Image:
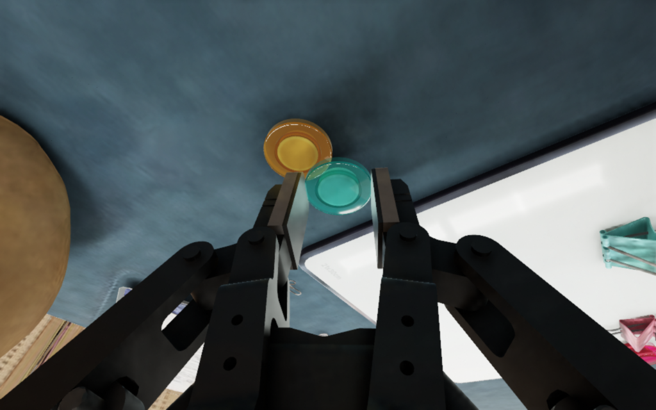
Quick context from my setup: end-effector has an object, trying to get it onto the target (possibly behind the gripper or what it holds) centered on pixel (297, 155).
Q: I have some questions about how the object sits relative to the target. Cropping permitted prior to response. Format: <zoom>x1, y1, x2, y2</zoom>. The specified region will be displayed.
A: <zoom>230, 40, 460, 270</zoom>
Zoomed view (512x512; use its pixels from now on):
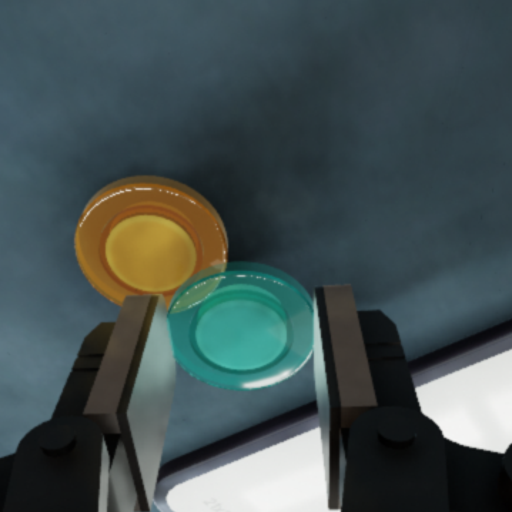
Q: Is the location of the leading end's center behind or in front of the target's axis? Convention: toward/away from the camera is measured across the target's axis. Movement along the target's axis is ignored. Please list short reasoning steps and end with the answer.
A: Leading end at [241, 319], target at [150, 258]
Gap along the axis ≈ 4.0 mm
Pushed straight on, it lands at [242, 307]
Its miss has a component of 37.1 px away from the viewer
Scale that way ≈ 3.96 px/mm
Offset = 37.1 / 3.96 = 9.4 mm
Final answer: behind
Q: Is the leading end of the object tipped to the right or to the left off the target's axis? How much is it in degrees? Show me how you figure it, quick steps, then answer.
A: Leading end at [241, 319]
10 mm back along its center line: [240, 352]
If it were straight, that would be at [240, 352]
The difference has a component of 0.1 px to the left
At about 5.16 px/mm, that's 0.1 / 5.16 = 0.0 mm
Its tail end leans asin(0.0 / 10) = 0° that way
Final answer: 0 degrees
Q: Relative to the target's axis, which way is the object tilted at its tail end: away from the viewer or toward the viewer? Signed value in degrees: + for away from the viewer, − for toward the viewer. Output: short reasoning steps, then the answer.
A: If it were straight, the object would be seen about 40° from end-on
It's seen about 39° from end-on
Its tail end leans 40 - 39 = 1° toward the viewer, so its leading end points away from the viewer
Final answer: -1
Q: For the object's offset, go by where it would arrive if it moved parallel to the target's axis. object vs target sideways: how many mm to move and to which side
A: 19.6 mm, left
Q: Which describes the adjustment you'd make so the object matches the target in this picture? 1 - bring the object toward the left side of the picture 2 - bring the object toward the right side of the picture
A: 1
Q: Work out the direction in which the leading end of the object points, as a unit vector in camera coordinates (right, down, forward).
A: [0.05, -0.68, 0.73]
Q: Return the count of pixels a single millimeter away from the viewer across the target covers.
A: 4.2
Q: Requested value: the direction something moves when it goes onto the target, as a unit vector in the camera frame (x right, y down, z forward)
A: [0.05, -0.70, 0.72]
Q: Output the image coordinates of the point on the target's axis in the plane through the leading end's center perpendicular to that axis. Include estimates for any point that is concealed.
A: [148, 270]
